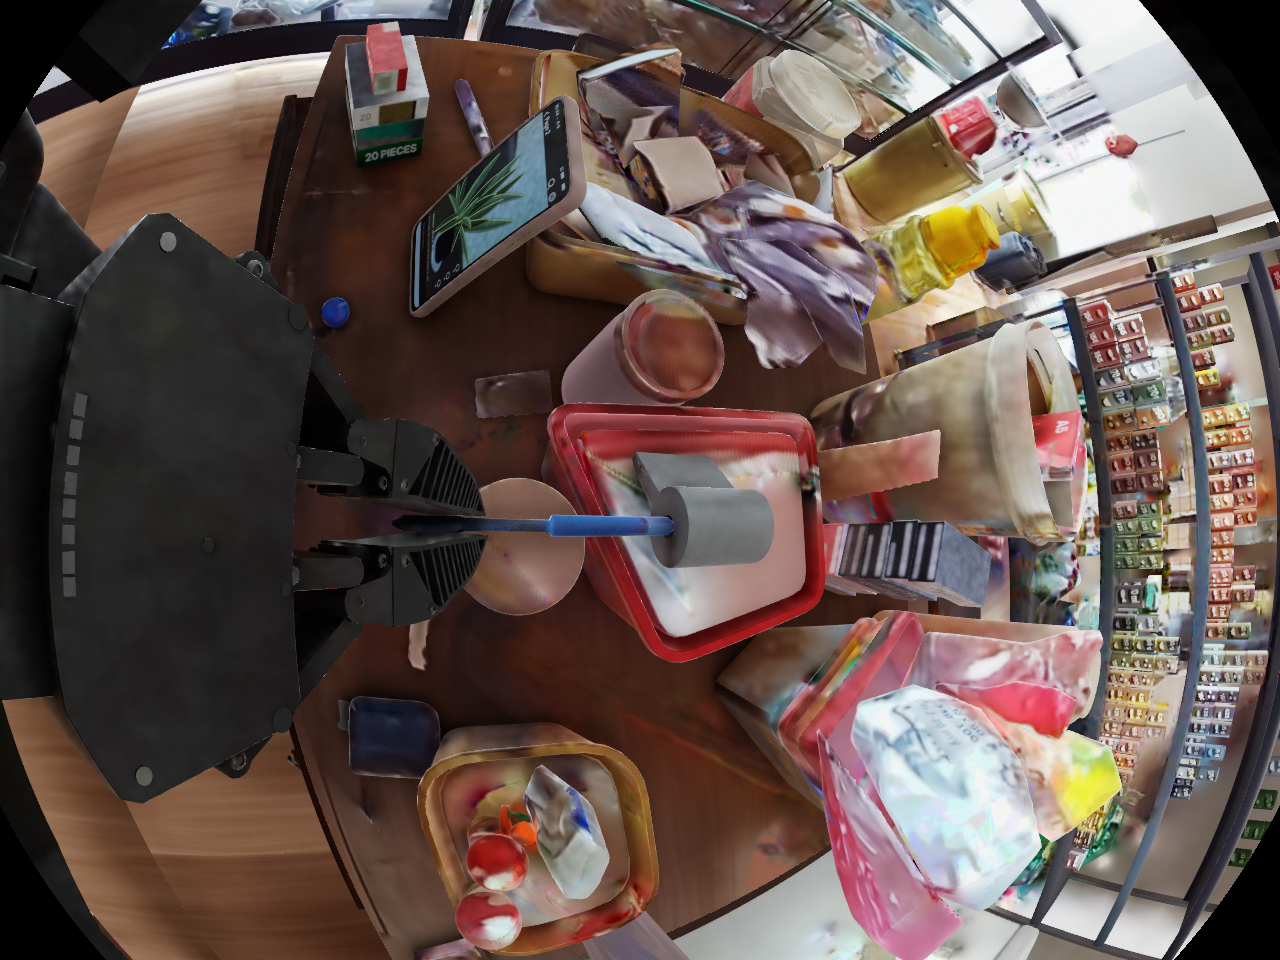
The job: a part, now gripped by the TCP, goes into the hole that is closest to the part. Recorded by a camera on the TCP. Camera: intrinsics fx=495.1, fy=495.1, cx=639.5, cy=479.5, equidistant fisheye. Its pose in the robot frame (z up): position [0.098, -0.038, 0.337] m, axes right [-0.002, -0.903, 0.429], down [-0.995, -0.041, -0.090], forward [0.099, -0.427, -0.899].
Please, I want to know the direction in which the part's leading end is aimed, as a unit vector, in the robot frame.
[0.00, -1.00, 0.02]
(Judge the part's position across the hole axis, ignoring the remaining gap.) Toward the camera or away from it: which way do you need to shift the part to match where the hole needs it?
Away
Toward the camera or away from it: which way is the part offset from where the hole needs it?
Toward
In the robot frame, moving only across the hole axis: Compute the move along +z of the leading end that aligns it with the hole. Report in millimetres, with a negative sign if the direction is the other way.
-4.0
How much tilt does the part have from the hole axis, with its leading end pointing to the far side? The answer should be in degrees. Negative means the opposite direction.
-1
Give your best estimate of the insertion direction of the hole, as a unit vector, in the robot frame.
[0.00, -1.00, 0.00]
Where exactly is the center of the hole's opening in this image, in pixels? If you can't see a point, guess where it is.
[667, 527]
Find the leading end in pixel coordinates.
[671, 526]
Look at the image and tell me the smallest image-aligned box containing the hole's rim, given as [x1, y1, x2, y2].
[662, 514, 673, 539]
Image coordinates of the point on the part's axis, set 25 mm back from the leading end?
[618, 526]
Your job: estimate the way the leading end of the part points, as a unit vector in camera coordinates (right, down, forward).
[0.91, 0.04, 0.41]
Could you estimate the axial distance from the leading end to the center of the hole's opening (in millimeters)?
0.4
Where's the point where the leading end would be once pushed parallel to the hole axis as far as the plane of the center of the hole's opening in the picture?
[672, 526]
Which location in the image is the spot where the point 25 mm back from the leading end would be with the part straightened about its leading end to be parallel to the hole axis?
[618, 526]
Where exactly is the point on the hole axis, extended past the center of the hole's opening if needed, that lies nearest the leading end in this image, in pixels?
[667, 527]
